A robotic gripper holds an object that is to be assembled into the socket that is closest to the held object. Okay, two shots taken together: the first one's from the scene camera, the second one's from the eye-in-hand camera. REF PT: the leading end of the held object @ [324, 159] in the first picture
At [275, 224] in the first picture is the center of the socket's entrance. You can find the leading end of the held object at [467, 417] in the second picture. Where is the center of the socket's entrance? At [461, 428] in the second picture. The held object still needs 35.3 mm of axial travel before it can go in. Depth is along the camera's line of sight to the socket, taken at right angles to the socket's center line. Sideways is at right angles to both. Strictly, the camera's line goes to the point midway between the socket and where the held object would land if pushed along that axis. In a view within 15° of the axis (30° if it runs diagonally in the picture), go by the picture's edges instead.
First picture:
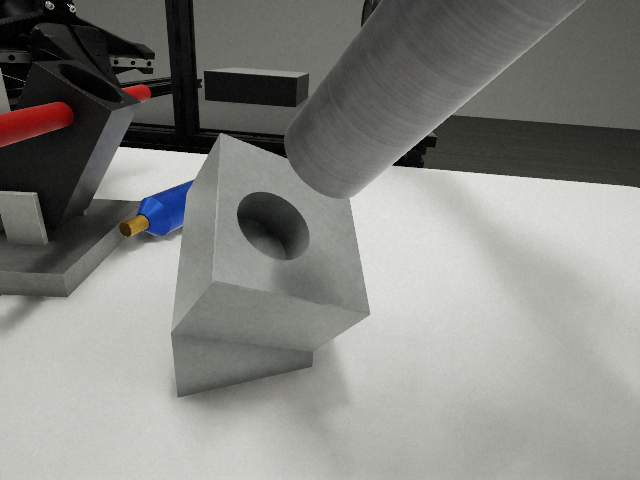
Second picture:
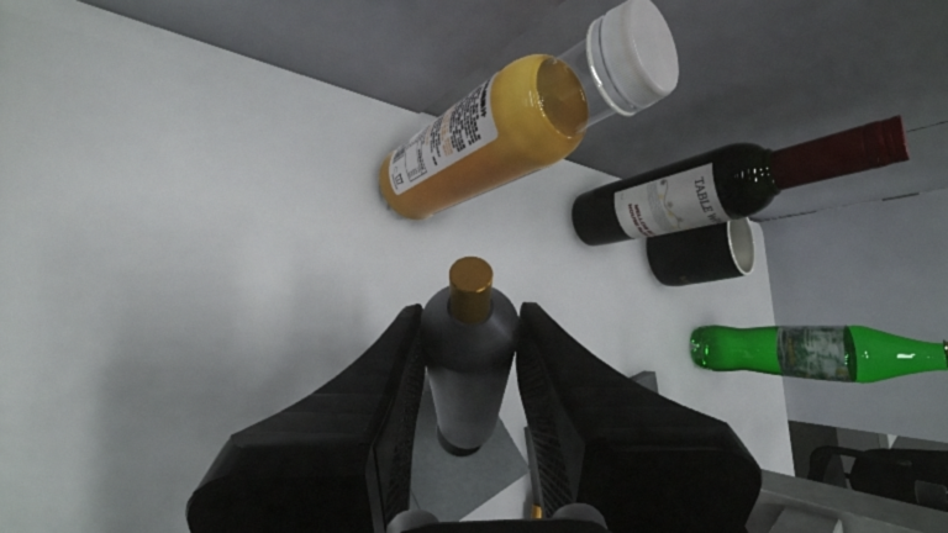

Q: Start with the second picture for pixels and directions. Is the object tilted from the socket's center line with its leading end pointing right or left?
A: right
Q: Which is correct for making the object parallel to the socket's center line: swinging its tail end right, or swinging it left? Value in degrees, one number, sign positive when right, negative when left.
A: 2.0
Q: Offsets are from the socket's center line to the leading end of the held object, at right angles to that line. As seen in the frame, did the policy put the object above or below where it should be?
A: Above
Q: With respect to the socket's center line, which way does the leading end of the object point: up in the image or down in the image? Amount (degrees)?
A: 8.7° down
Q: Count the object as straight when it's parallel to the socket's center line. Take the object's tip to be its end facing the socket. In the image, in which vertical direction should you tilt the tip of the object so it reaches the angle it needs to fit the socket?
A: Up
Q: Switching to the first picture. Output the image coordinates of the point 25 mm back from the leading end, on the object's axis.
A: [377, 103]
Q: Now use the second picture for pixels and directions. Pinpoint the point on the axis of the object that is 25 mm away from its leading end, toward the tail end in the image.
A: [467, 402]
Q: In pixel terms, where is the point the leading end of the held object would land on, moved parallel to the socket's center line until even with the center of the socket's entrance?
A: [464, 424]
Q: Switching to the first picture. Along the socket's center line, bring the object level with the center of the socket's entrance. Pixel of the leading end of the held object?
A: [269, 225]
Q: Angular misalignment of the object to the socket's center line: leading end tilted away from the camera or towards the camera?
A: away
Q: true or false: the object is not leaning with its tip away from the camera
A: false
